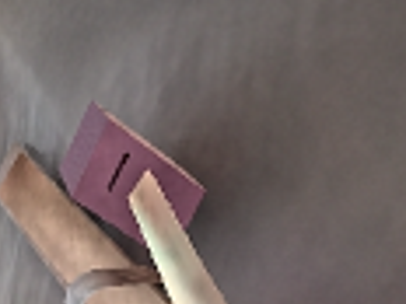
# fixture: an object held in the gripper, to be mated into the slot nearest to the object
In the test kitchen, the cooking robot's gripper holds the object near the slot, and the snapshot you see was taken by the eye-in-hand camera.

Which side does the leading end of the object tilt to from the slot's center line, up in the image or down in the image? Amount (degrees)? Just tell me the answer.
up, 19.0 deg
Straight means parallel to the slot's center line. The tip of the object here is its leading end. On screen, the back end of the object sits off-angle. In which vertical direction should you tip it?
Up
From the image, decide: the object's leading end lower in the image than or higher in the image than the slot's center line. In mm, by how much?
lower, 1.3 mm
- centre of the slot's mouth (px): (117, 172)
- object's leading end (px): (138, 184)
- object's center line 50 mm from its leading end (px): (183, 275)
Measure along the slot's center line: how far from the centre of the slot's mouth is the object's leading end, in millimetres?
Hard to tell when looking along the axis: probably 5 to 34 mm. A side view would help.
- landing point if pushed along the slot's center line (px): (131, 175)
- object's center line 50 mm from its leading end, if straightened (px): (167, 221)
